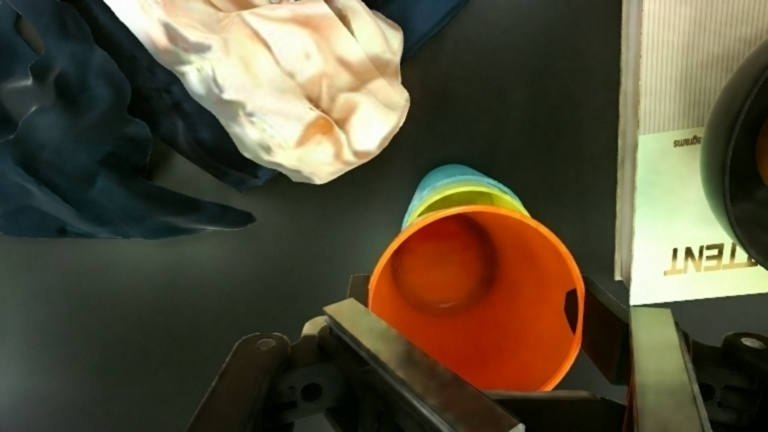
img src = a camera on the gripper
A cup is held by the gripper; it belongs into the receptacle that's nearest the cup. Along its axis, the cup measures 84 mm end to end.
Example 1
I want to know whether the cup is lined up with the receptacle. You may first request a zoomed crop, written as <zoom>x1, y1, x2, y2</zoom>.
<zoom>210, 72, 570, 432</zoom>
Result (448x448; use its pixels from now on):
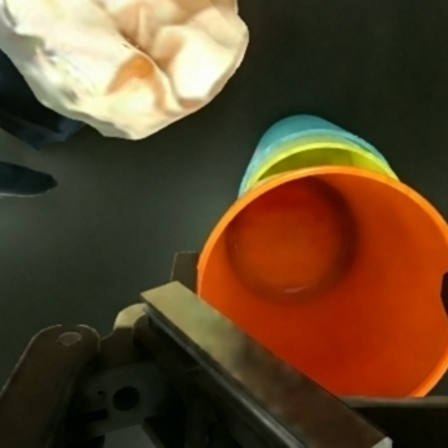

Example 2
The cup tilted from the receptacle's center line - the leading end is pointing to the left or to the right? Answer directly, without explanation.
left

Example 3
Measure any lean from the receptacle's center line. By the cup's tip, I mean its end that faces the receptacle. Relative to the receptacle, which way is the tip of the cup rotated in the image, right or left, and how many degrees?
Left, 6 degrees

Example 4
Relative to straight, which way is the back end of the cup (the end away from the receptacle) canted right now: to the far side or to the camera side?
Camera side

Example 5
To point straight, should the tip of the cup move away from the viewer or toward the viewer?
toward

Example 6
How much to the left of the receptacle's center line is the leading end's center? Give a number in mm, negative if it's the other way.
15.0

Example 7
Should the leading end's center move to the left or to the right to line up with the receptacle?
right
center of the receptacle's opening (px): (322, 225)
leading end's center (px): (289, 236)
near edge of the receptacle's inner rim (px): (303, 150)
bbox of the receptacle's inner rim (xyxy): [241, 148, 404, 296]
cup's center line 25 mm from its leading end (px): (298, 251)
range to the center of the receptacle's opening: 24.7 cm
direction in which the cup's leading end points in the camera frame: [0.00, -0.12, 0.99]
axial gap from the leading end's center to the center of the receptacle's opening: 10.6 mm
